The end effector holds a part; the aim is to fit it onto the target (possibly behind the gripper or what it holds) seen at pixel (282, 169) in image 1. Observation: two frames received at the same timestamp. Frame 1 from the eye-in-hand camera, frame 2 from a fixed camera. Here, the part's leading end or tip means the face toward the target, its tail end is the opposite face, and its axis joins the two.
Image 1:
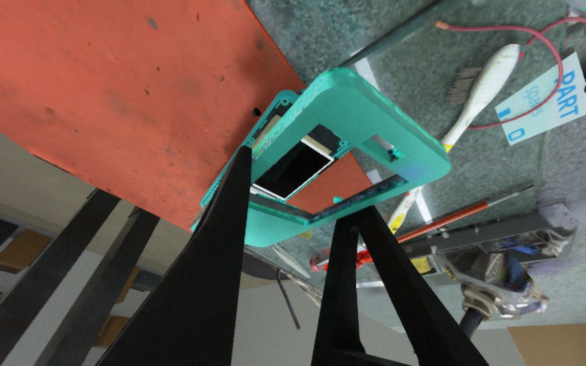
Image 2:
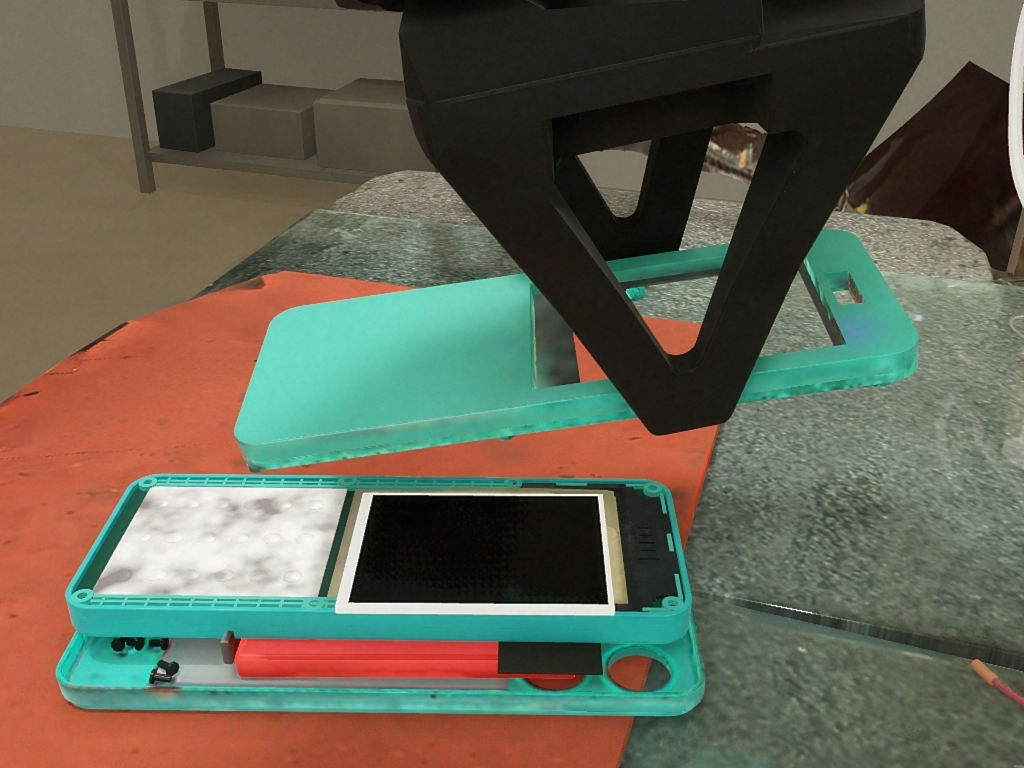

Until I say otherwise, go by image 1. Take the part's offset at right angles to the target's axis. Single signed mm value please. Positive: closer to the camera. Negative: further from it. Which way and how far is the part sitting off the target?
19.3
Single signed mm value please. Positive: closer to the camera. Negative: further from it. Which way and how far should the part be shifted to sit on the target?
-19.3
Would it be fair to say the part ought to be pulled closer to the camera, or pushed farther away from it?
pushed
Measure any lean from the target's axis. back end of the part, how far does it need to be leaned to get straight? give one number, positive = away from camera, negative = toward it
-10.7°
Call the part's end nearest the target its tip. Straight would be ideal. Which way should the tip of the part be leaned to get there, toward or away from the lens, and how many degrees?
Away from the lens, 10.7°
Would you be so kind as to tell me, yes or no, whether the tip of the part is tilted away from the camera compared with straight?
No
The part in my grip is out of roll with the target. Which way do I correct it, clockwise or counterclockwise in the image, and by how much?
Clockwise, by 1.5°.
